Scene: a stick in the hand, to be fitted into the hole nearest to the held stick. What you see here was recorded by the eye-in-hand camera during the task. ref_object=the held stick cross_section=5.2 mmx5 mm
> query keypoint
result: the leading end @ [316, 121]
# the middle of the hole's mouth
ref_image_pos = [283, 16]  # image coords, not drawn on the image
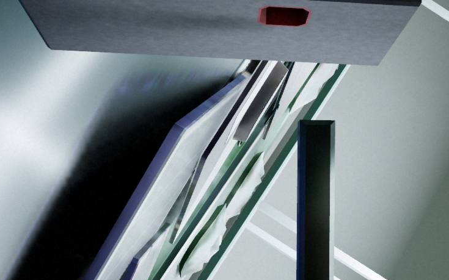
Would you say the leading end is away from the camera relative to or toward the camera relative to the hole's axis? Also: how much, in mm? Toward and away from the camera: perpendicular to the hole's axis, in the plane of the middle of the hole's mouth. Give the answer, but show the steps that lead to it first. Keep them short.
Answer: Leading end at [316, 121], hole at [283, 16]
Gap along the axis ≈ 14.7 mm
Pushed straight in, it lands at [317, 27]
Its miss has a component of 10.2 px away from the camera
Scale that way ≈ 2.57 px/mm
Offset = 10.2 / 2.57 = 4.0 mm
=> 4.0 mm away

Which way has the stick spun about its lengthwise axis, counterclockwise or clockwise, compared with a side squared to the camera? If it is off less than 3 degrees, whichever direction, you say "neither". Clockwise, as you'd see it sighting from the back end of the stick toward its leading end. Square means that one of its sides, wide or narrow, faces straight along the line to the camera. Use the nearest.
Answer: clockwise

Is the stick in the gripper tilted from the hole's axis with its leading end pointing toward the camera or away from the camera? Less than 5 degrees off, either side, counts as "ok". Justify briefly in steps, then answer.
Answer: If it were straight, the stick would be seen about 76° from end-on
It's seen about 84° from end-on
Its back end leans 84 - 76 = 8° away from the camera, so its leading end points toward the camera
=> toward

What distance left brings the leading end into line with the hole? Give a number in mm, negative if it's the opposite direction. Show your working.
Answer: Leading end at [316, 121], hole at [283, 16]
Gap along the axis ≈ 14.7 mm
Pushed straight in, it lands at [317, 27]
Its miss has a component of 33.3 px right
Scale that way ≈ 6.7 px/mm
Offset = 33.3 / 6.7 = 5.0 mm
=> +5.0

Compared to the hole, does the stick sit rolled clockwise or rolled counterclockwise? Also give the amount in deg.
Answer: 1 degree counterclockwise

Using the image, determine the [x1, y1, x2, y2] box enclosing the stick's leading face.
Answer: [297, 119, 336, 123]

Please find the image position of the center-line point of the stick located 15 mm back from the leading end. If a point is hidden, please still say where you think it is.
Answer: [315, 221]

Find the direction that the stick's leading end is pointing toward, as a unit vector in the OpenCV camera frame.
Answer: [0.01, -1.00, 0.00]
